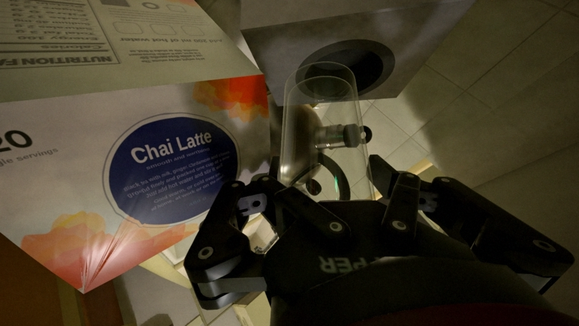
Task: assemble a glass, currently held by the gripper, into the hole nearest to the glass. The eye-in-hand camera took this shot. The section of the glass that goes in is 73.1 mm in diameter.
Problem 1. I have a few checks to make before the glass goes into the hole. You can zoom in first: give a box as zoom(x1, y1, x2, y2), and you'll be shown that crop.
zoom(170, 0, 440, 270)
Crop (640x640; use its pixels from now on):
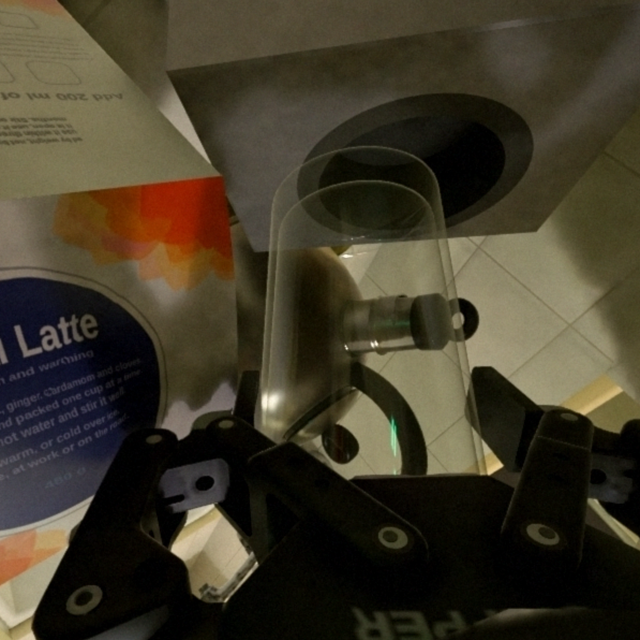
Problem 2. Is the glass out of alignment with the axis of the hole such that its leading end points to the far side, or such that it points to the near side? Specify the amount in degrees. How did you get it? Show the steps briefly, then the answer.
Leading end at (352, 199)
50 mm back along its center line: (358, 311)
If it were straight, that would be at (354, 312)
The difference has a component of 0.4 px to the near side
At about 0.81 px/mm, that's 0.4 / 0.81 = 0.5 mm
Its rear end leans asin(0.5 / 50) = 1° that way, so its leading end points to the far side
Answer: 1 degree to the far side
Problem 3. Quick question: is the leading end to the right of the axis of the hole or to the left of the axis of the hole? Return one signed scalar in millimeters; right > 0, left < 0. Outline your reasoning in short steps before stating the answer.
Leading end at (352, 199), hole at (406, 184)
Gap along the axis ≈ 6.4 mm
Pushed straight in, it lands at (351, 185)
Its miss has a component of 55.0 px left
Scale that way ≈ 2.42 px/mm
Offset = 55.0 / 2.42 = 22.7 mm
Answer: -22.7
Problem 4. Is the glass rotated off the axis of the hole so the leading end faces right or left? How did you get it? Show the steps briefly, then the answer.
Leading end at (352, 199)
50 mm back along its center line: (358, 311)
If it were straight, that would be at (354, 312)
The difference has a component of 3.6 px right
At about 2.49 px/mm, that's 3.6 / 2.49 = 1.4 mm
Its rear end leans asin(1.4 / 50) = 2° that way, so its leading end points left
Answer: left
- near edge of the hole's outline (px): (411, 118)
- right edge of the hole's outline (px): (502, 171)
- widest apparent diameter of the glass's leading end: 159 px
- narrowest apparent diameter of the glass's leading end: 93 px
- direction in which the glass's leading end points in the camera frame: [-0.02, -0.98, 0.17]
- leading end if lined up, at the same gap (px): (407, 198)
